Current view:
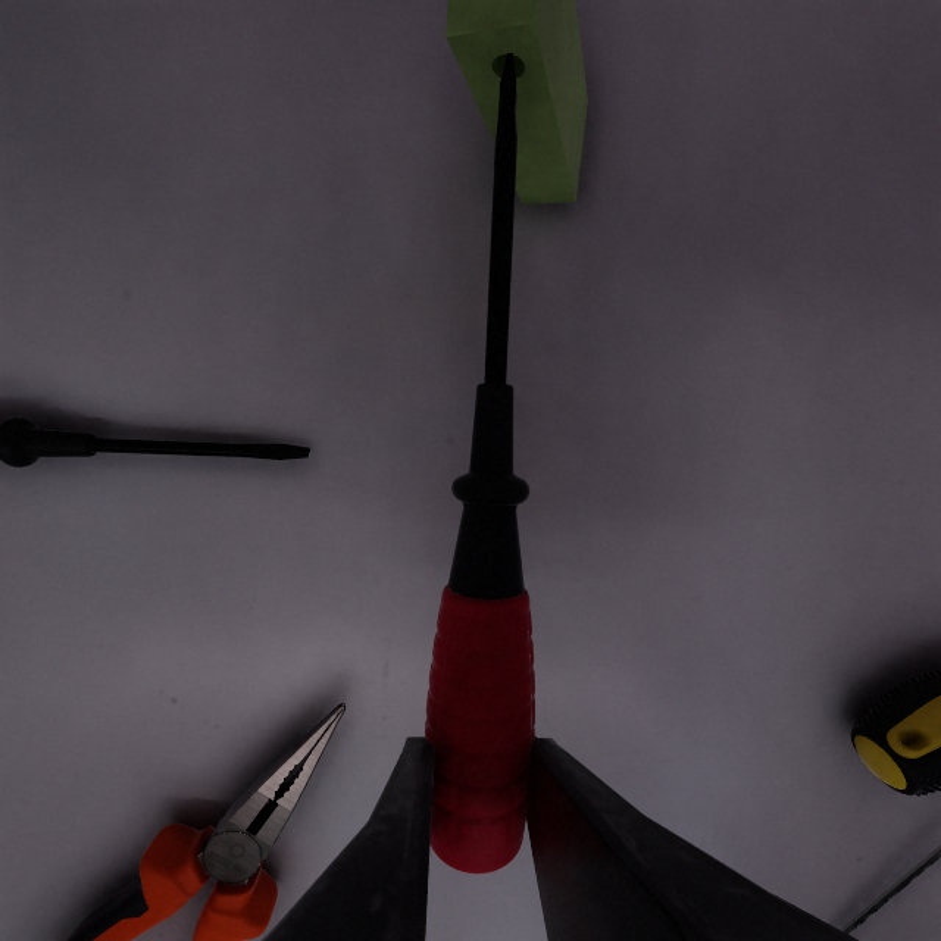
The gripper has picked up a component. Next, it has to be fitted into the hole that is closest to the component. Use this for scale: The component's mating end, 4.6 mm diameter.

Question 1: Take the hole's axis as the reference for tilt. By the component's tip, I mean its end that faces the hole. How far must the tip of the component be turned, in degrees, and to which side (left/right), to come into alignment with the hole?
4 degrees, right
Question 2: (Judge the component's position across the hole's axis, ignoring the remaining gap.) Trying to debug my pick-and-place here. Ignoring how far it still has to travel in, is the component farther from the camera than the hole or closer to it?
Closer
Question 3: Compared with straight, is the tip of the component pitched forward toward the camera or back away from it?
The tip is pitched back away from the camera.
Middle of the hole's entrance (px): (508, 67)
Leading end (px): (510, 55)
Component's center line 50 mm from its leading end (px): (498, 308)
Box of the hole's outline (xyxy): [491, 54, 525, 79]
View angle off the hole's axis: 55°
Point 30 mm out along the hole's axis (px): (493, 212)
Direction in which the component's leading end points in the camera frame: [0.04, -1.00, -0.05]
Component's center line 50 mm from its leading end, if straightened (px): (483, 308)
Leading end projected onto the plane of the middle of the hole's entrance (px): (511, 41)
